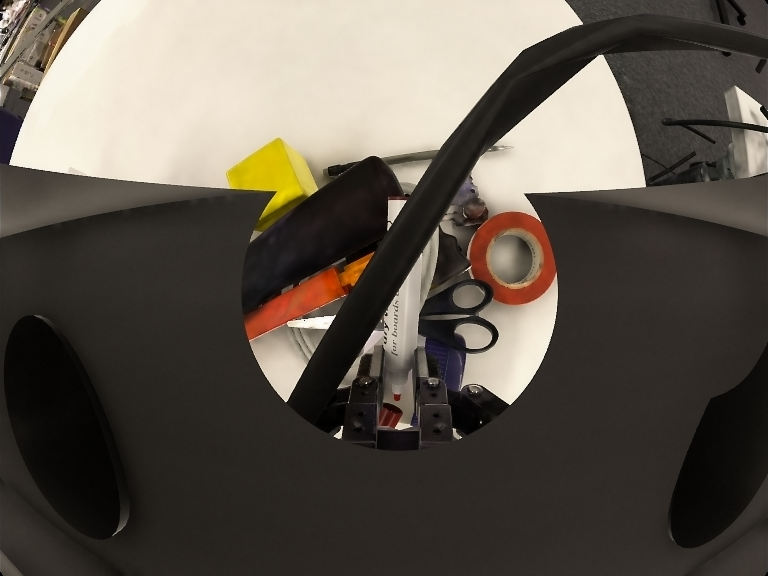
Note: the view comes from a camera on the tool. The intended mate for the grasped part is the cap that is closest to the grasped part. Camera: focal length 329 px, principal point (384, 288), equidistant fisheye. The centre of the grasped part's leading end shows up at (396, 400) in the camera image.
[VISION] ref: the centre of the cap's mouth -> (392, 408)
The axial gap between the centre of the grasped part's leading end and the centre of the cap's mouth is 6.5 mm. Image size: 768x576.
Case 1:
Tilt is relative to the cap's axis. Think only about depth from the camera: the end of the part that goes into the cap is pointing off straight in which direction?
Away from the camera
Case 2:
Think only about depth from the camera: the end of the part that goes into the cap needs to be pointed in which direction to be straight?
Toward the camera
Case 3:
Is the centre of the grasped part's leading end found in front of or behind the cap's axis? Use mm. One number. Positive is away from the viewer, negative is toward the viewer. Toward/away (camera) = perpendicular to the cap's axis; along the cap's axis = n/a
-2
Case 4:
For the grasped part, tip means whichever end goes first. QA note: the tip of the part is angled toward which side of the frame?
Right
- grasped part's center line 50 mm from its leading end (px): (401, 324)
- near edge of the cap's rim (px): (391, 411)
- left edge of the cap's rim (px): (383, 403)
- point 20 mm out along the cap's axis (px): (405, 380)
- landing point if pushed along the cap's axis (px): (392, 409)
